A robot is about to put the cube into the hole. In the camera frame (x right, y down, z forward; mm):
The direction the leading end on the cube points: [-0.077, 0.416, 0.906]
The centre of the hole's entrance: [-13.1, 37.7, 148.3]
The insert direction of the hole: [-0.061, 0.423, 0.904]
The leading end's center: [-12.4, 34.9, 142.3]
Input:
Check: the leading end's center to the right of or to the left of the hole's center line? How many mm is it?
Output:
0.3 mm right

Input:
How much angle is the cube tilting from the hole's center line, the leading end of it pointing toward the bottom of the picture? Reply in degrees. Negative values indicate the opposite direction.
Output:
-0.4

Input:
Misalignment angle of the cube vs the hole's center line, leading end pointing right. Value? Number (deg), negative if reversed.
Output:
-0.9
